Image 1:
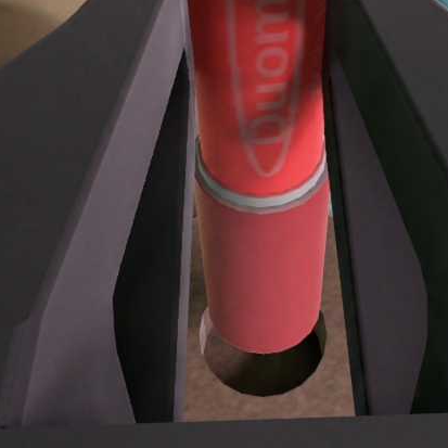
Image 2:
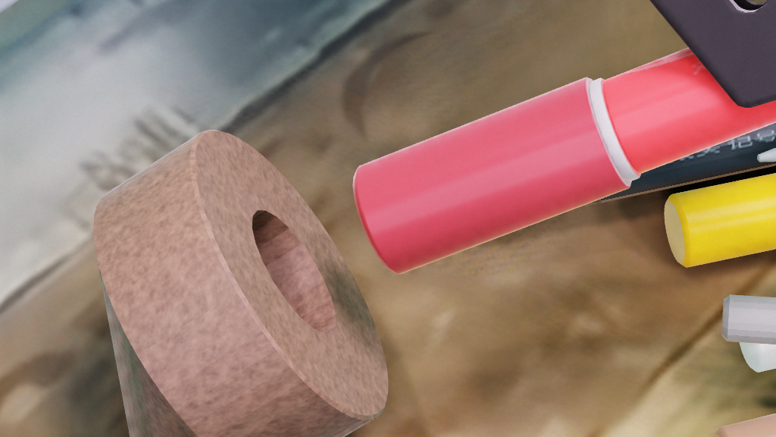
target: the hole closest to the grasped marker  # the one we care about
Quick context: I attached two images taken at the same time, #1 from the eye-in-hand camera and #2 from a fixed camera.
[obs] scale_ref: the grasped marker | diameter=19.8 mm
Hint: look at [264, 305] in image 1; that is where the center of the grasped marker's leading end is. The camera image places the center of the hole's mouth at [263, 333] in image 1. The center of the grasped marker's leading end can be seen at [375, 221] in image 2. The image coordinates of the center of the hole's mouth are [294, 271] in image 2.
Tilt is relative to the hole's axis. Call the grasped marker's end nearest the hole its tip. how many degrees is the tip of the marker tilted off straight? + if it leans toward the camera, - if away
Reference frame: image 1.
+10°
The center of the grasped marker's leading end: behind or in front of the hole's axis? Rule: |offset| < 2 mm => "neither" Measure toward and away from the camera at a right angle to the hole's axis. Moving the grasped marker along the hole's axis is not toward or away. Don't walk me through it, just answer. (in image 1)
neither
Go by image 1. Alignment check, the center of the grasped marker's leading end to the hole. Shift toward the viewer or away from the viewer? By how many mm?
0.1 mm toward
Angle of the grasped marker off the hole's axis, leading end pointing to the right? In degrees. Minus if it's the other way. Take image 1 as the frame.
1
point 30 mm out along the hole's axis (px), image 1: [264, 281]
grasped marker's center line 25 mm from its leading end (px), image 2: [508, 170]
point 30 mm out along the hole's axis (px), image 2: [436, 183]
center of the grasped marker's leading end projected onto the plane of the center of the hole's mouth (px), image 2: [294, 271]
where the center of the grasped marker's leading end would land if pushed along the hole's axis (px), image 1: [263, 333]
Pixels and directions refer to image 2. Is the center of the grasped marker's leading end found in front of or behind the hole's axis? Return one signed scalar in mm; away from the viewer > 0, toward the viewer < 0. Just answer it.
-0.1
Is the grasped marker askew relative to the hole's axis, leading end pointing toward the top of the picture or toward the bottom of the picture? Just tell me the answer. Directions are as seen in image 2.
up
